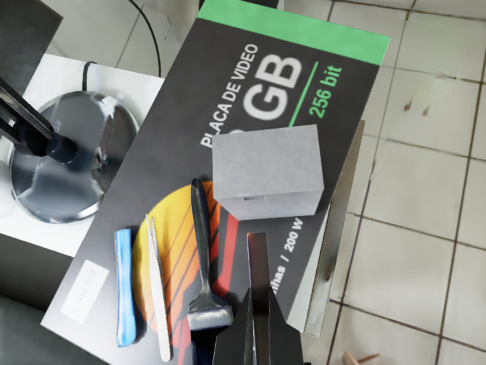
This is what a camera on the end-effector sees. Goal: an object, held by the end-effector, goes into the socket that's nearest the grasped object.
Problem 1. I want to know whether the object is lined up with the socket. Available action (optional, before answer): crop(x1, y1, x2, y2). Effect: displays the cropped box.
crop(180, 180, 320, 320)
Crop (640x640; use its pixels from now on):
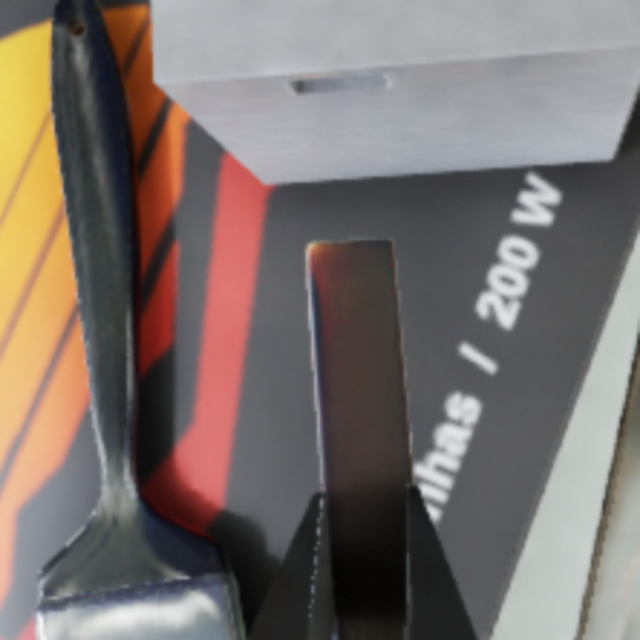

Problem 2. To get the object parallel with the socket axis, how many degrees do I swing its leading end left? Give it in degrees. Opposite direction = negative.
-1

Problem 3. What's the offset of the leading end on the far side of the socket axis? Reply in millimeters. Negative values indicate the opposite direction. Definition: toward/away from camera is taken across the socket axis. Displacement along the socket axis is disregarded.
0.4

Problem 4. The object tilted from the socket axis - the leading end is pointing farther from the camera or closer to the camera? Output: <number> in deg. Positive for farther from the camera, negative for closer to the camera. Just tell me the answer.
0

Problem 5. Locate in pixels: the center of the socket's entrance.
(341, 84)

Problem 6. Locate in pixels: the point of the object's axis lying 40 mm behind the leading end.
(377, 609)

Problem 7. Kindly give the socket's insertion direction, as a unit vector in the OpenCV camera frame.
[-0.05, -0.96, 0.27]

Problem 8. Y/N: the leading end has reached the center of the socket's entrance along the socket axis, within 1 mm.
no

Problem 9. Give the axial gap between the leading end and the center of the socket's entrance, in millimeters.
18.8 mm

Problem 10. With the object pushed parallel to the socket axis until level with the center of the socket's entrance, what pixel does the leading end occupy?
(339, 85)
